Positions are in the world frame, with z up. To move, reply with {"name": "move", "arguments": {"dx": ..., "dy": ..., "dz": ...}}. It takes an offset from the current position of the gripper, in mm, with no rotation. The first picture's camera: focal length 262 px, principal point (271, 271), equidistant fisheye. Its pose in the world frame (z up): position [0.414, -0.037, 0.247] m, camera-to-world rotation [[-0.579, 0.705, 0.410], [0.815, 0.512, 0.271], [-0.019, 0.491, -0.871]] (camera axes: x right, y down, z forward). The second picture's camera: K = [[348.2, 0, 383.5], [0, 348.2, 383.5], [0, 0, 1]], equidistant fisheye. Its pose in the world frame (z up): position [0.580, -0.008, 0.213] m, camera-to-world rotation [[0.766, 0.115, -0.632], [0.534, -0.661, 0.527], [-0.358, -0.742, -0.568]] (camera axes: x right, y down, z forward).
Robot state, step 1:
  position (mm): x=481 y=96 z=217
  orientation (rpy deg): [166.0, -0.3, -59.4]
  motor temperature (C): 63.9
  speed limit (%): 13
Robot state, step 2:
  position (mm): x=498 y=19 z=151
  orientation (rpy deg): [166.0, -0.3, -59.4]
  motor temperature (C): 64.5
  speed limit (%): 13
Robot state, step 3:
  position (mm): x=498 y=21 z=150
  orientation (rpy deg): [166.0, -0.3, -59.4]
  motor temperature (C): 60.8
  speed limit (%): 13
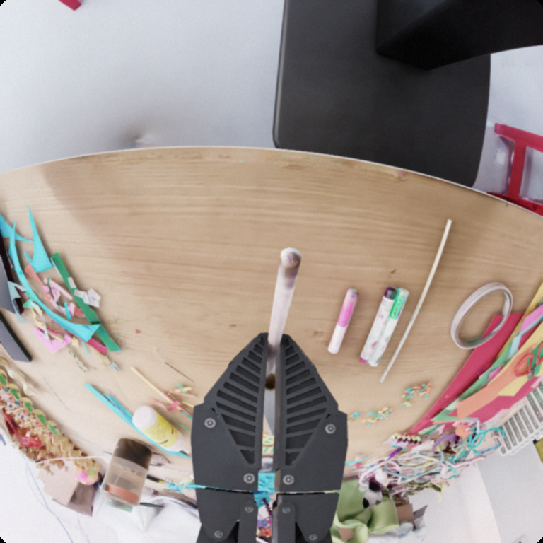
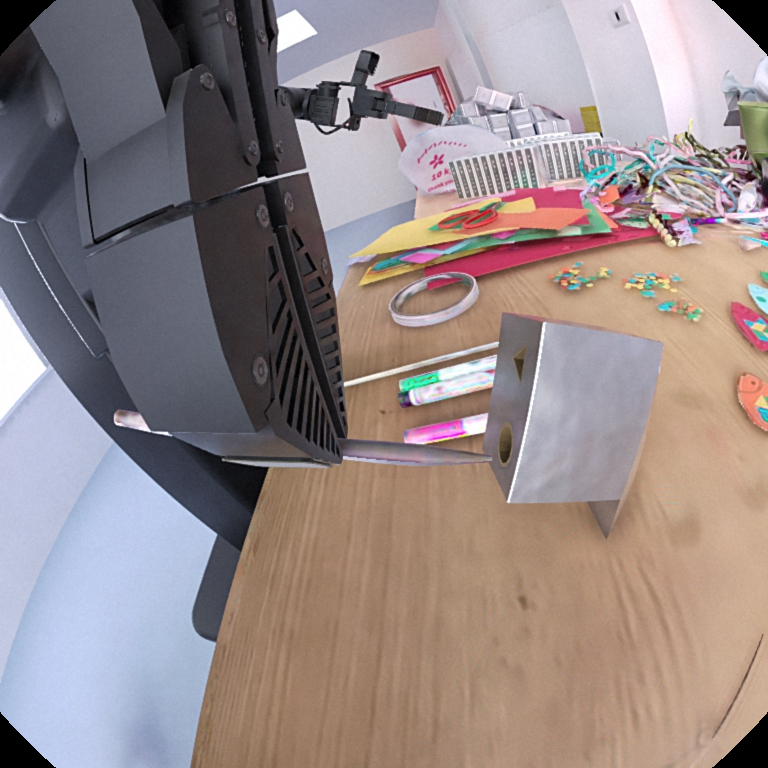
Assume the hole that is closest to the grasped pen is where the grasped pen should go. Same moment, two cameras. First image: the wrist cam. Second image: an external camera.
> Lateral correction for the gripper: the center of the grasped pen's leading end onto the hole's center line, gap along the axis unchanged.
{"name": "move", "arguments": {"dx": 0, "dy": 3, "dz": 3}}
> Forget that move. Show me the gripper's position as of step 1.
x=481 y=96 z=217
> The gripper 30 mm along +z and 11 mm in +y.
{"name": "move", "arguments": {"dx": 0, "dy": 11, "dz": 30}}
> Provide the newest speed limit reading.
13%
